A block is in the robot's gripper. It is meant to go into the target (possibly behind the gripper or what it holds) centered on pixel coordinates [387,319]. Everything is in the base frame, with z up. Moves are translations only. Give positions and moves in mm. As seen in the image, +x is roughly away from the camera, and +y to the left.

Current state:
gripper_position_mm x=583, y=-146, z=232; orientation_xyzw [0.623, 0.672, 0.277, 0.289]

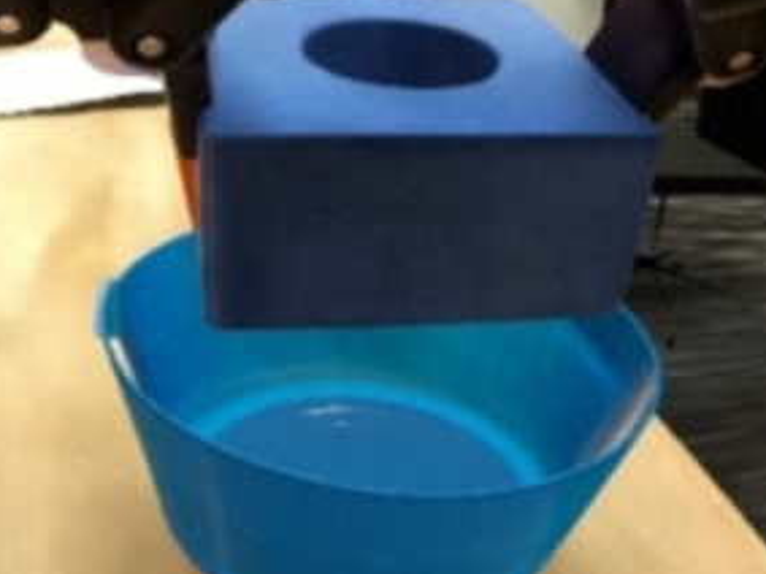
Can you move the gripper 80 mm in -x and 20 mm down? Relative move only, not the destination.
x=-80, y=0, z=-20
